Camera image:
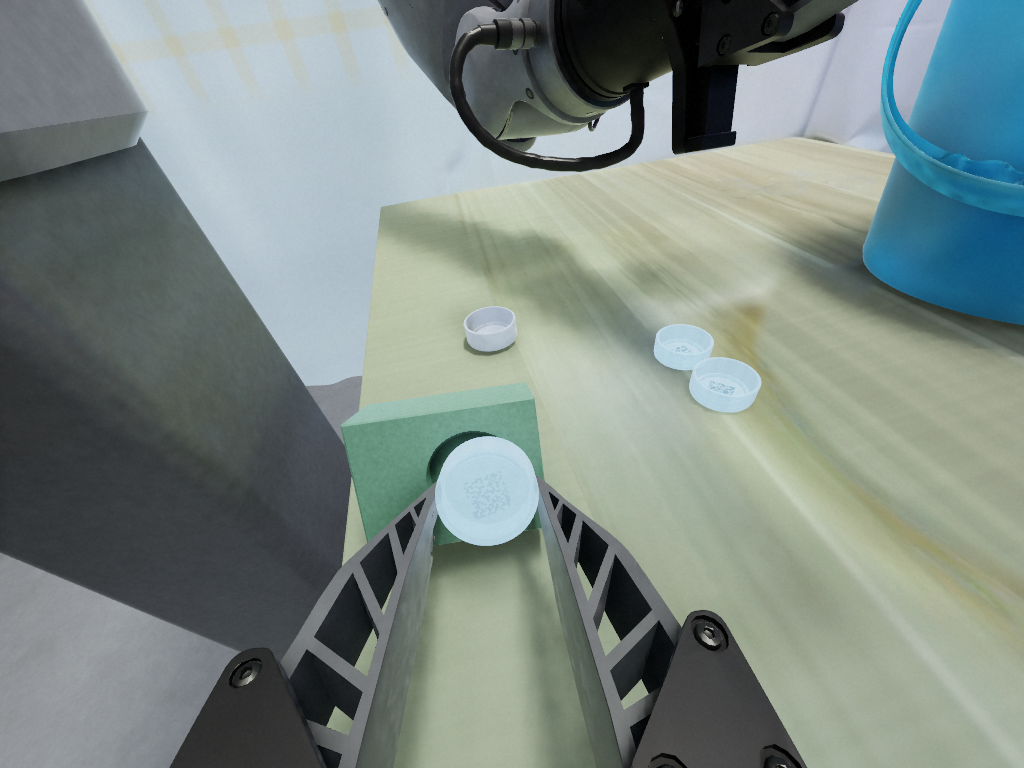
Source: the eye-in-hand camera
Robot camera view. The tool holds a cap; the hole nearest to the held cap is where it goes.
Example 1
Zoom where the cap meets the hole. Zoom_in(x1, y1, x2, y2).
zoom_in(370, 390, 580, 600)
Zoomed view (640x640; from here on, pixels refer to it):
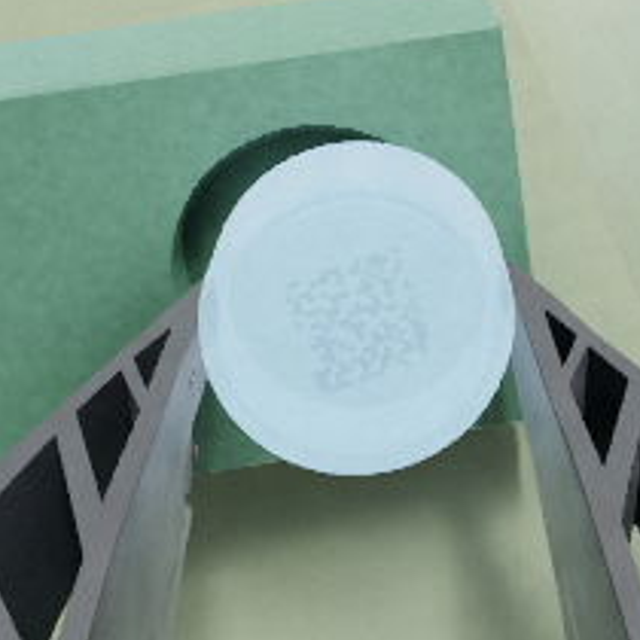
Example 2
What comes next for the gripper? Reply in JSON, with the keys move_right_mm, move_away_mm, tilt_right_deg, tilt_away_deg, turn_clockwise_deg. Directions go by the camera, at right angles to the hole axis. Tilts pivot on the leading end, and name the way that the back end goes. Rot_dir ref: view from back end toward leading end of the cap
{"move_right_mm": -4.9, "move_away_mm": 0.0, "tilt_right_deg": 1, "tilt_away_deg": 4, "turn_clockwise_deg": 0}
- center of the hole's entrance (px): [316, 262]
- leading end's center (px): [358, 282]
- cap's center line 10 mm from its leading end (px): [357, 320]
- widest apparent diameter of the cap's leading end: 293 px
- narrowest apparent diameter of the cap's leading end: 278 px
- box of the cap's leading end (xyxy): [211, 140, 503, 420]
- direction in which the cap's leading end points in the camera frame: [-0.05, -0.12, 0.99]
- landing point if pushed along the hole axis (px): [358, 262]
